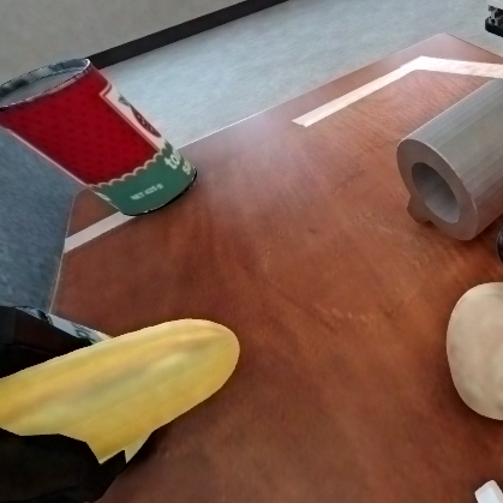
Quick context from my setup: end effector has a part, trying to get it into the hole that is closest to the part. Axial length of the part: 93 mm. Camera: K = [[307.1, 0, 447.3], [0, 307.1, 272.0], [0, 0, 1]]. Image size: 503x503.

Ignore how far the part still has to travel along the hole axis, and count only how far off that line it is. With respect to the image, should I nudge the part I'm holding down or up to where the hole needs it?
down
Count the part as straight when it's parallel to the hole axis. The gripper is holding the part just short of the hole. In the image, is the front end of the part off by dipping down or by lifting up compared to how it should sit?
down
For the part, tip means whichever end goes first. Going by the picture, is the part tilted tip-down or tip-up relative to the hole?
tip-down
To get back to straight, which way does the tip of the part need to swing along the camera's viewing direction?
Toward the camera
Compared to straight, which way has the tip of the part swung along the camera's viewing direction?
Away from the camera
